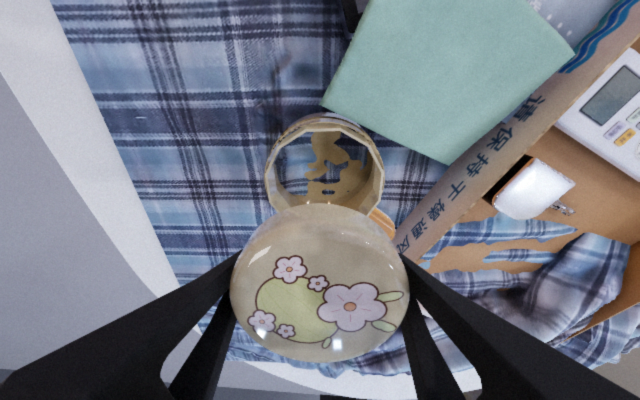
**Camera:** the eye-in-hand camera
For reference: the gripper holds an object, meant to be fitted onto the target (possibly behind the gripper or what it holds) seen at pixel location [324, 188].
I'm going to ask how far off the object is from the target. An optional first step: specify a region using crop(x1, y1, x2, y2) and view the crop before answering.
crop(210, 50, 560, 400)
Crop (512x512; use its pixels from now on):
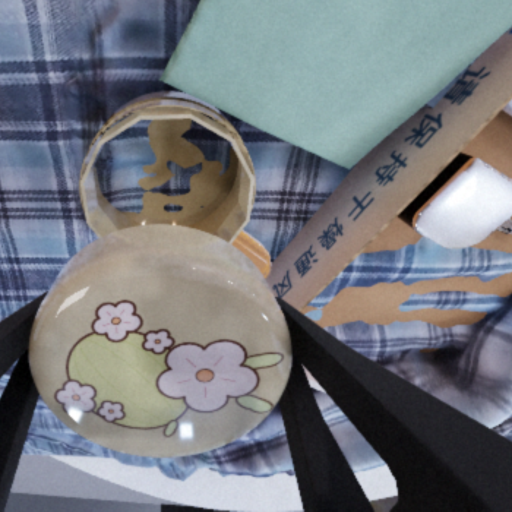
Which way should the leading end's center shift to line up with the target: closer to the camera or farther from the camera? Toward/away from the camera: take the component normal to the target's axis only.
closer
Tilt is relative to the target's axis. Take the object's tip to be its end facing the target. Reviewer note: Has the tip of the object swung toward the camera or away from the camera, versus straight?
The tip has swung 7° away from the camera.
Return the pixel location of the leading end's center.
x=160, y=329
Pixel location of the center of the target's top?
x=167, y=202
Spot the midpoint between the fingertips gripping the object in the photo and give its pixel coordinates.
x=161, y=307
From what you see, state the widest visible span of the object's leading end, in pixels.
229
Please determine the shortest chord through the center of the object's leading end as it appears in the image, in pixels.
184
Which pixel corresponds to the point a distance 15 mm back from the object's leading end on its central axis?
x=159, y=365
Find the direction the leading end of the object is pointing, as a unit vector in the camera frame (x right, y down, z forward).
[0.01, -0.37, 0.93]
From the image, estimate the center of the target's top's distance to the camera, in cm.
12.6 cm
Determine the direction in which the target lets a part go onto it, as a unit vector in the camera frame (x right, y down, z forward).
[0.02, -0.48, 0.88]
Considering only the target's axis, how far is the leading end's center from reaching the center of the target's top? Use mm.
39.6 mm
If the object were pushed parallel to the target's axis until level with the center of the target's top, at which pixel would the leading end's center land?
x=162, y=258
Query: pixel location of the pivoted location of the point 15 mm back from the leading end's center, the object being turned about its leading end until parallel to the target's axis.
x=159, y=370
